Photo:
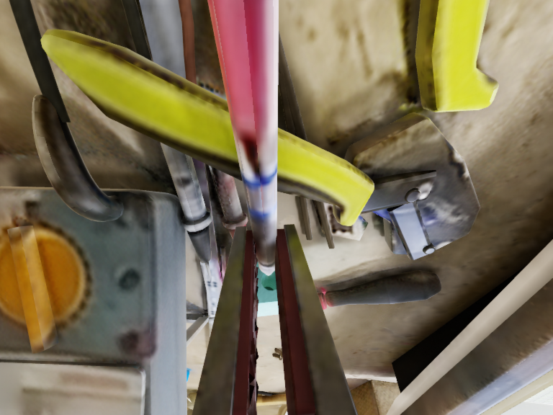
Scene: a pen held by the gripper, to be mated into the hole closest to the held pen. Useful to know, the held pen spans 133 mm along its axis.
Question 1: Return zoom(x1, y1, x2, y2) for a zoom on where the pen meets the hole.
zoom(210, 230, 310, 330)
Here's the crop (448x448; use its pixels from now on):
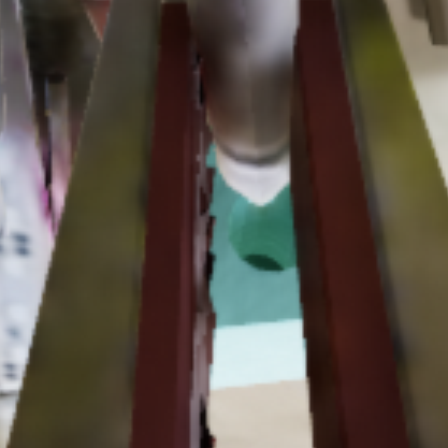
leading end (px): (260, 196)
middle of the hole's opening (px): (273, 226)
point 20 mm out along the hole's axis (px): (290, 165)
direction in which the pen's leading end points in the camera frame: [0.00, 0.60, 0.80]
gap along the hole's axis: 5.9 mm
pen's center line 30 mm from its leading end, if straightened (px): (286, 78)
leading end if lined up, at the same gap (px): (277, 210)
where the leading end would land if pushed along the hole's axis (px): (257, 213)

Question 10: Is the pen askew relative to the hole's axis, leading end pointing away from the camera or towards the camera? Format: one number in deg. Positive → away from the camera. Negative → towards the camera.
-0.4

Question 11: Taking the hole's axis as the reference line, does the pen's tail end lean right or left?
left
